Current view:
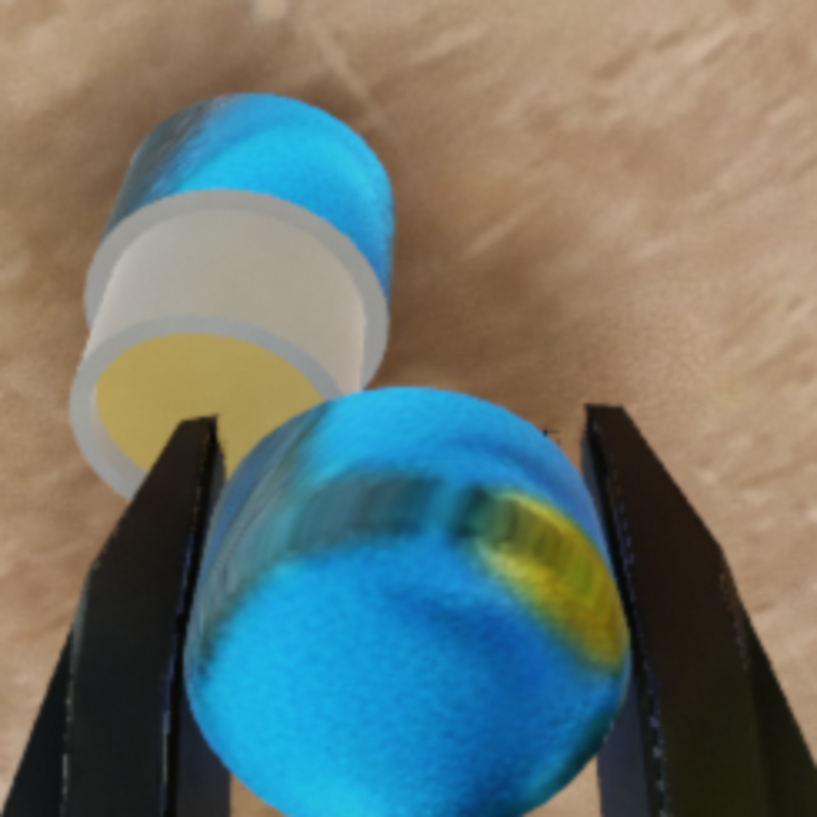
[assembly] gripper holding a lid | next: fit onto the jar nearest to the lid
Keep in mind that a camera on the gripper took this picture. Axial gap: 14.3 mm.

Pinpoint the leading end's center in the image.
(404, 559)
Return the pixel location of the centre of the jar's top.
(210, 430)
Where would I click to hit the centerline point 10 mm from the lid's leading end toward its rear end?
(406, 627)
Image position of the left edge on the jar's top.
(67, 409)
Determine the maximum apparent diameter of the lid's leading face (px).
392
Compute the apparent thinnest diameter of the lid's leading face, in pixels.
327
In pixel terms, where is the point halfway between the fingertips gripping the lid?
(401, 419)
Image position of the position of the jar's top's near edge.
(218, 315)
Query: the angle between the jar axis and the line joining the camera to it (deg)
43
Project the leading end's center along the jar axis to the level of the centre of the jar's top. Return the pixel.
(410, 444)
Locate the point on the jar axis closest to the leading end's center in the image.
(186, 542)
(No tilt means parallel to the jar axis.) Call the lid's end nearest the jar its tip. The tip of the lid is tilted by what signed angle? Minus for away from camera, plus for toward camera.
-15°
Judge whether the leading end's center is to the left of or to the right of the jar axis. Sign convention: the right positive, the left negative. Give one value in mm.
18.6
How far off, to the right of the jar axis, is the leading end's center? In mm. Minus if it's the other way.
18.6
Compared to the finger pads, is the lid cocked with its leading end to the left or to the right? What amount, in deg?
0°
